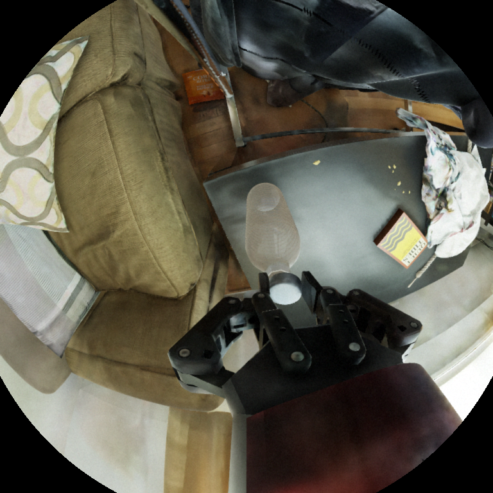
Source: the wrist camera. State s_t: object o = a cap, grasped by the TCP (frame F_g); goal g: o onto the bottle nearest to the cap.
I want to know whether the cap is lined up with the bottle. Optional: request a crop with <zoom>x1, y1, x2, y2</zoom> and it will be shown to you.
<zoom>240, 230, 340, 330</zoom>
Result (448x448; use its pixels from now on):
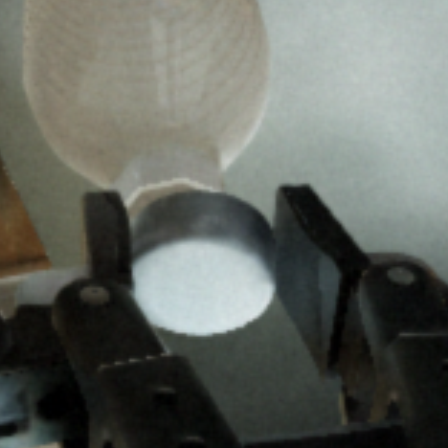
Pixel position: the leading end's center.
(200, 242)
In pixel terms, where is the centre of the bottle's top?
(171, 221)
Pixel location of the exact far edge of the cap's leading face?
(207, 291)
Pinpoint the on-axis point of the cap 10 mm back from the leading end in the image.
(197, 279)
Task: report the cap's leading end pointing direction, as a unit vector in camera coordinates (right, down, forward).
[0.20, -0.57, 0.79]
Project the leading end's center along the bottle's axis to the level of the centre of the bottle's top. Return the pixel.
(197, 225)
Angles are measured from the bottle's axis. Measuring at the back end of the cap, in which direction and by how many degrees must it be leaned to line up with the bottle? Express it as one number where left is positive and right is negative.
-11°
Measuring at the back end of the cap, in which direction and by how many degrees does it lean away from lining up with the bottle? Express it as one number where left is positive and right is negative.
+11°
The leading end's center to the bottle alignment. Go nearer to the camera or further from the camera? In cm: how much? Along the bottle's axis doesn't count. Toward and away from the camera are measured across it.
Nearer, 0.26 cm
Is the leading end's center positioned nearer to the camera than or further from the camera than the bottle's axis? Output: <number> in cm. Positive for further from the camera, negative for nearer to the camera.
+0.26
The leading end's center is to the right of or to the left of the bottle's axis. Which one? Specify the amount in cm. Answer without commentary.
Right, 0.51 cm
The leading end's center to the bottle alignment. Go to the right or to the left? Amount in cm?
Left, 0.51 cm
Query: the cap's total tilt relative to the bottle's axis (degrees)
11°
